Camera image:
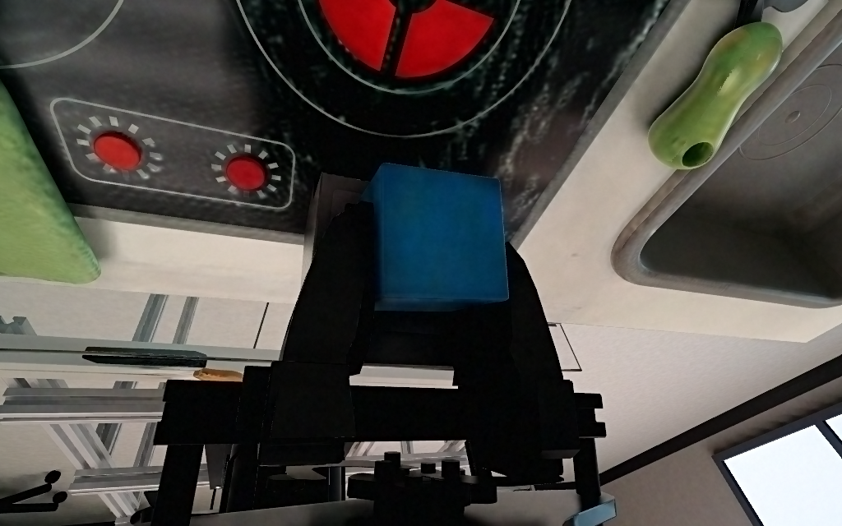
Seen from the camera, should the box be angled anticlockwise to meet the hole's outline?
No
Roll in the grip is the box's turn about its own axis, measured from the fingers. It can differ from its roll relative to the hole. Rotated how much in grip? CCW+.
+5°
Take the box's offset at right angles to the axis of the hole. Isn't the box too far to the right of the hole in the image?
Yes
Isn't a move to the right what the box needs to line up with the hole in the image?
No
